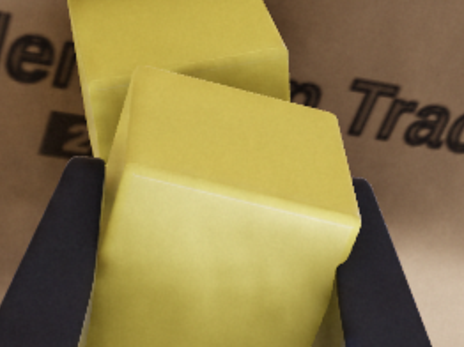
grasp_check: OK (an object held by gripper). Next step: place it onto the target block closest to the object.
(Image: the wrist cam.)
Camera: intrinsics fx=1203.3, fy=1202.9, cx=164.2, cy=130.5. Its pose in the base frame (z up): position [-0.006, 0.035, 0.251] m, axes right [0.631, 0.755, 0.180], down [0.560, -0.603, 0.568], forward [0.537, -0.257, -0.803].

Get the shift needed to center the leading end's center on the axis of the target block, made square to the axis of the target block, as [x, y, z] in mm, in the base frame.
[0.3, -0.4, 0.0]
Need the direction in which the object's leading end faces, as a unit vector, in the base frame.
[0.23, 0.07, -0.97]
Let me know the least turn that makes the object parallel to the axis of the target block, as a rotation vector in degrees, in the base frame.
[-4, 13, 0]
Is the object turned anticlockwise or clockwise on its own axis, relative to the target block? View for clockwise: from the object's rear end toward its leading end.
Clockwise
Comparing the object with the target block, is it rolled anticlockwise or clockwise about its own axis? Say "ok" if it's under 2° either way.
Clockwise
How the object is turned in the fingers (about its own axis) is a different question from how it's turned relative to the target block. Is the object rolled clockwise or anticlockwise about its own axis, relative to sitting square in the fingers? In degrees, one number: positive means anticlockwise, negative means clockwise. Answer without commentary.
-11
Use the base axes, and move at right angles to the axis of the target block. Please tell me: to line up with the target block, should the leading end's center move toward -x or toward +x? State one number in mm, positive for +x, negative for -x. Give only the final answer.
+0.3
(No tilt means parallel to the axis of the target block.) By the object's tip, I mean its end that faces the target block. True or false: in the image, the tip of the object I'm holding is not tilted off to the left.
True
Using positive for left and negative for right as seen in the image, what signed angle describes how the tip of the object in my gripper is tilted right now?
-9°
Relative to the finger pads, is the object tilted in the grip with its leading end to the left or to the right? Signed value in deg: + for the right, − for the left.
0
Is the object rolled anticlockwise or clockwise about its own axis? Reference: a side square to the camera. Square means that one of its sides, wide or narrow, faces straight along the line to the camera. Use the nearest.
Clockwise
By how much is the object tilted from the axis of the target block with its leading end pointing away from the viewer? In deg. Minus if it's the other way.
+11
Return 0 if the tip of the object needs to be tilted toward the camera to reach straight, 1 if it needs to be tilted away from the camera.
0
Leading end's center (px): [208, 174]
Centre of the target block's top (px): [197, 148]
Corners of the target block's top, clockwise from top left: [87, 84], [291, 48], [296, 206], [111, 241]
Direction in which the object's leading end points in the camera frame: [0.02, -0.46, 0.89]
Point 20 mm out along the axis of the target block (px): [232, 248]
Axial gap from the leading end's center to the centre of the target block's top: 6.3 mm
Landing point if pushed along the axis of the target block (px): [198, 145]
